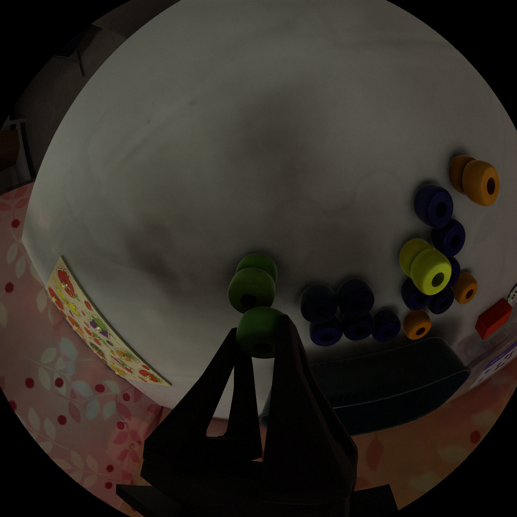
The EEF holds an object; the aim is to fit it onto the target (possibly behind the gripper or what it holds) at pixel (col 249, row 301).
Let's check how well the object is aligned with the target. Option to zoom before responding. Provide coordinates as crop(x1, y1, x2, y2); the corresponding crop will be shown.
crop(200, 250, 340, 390)
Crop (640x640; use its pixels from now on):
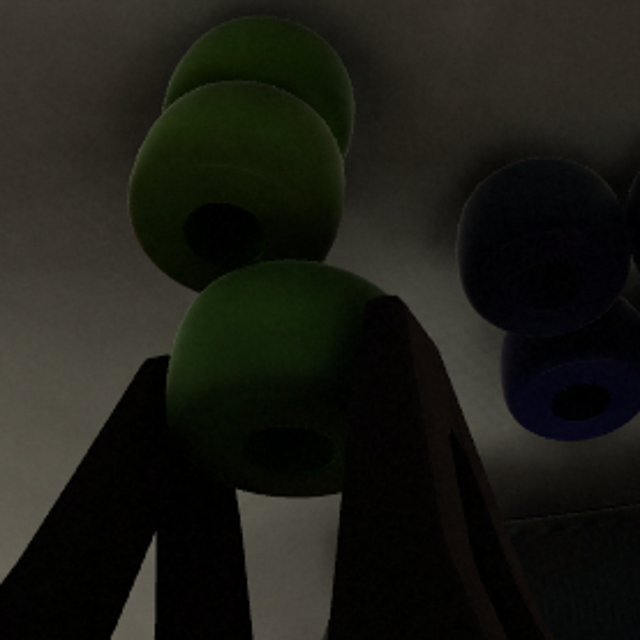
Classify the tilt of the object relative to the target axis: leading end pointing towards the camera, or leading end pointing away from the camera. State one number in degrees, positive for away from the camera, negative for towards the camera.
-5
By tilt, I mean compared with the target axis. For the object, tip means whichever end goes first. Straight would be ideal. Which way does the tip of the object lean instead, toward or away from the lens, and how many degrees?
Toward the lens, 5°
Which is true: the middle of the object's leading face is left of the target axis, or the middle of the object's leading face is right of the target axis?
Right
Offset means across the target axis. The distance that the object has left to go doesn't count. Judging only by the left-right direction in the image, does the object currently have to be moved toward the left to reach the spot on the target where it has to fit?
Yes
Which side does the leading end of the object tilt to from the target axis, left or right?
Left
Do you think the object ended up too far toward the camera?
No
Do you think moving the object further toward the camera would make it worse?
No
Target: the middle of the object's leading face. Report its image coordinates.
(296, 322)
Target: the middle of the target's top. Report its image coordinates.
(224, 236)
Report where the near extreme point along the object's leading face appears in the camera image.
(318, 253)
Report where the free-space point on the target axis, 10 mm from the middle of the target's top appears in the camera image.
(208, 290)
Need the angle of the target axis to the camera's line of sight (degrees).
42°
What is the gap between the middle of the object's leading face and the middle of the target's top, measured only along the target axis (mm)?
9 mm
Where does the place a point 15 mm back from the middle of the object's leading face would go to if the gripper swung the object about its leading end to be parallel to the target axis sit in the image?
(278, 417)
